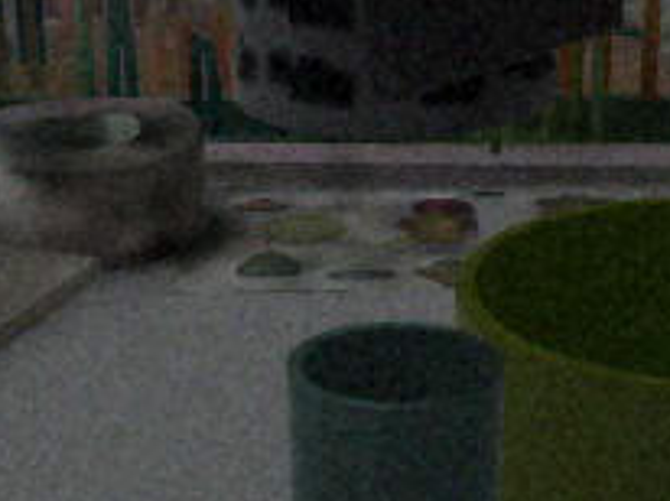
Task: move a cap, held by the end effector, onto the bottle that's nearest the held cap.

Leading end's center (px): [396, 87]
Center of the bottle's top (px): [394, 363]
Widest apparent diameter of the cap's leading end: 325 px
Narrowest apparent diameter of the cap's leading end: 97 px
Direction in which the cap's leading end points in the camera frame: [0.04, 0.89, 0.46]
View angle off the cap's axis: 73°
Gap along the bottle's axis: 27.2 mm
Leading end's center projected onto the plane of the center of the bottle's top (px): [397, 382]
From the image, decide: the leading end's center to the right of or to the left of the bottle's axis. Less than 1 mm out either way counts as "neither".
neither
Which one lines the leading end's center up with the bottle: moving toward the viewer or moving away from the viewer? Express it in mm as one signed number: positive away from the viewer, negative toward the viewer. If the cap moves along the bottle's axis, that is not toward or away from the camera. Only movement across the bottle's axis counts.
+4.2
